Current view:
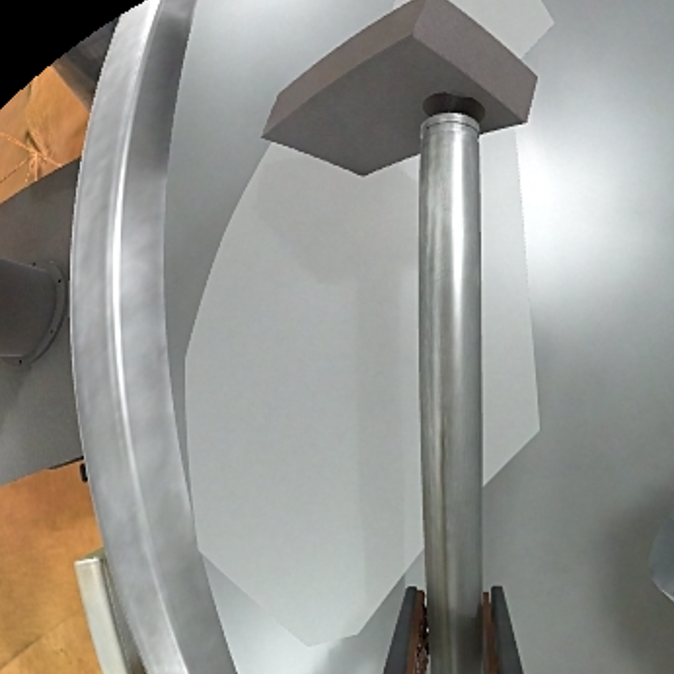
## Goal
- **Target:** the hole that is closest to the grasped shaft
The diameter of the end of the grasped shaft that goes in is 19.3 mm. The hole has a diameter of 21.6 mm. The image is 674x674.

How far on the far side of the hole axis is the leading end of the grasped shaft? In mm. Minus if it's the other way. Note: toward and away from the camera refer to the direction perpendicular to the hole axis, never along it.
-1.6
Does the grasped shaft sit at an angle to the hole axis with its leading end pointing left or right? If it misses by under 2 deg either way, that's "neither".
Left
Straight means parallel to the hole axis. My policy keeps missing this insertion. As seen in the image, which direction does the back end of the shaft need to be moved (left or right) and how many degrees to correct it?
Left, 11 degrees
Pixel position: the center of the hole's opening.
(453, 109)
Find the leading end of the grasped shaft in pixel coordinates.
(450, 126)
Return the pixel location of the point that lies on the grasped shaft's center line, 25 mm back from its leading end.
(449, 182)
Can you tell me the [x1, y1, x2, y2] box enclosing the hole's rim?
[422, 92, 485, 126]
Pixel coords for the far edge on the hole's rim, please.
(449, 125)
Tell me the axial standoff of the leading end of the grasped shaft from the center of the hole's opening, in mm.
9.5
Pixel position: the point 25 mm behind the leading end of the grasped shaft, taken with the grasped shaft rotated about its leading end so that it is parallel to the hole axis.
(434, 181)
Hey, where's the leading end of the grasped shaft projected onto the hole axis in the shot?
(448, 128)
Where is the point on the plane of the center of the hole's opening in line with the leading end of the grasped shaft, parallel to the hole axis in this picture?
(455, 107)
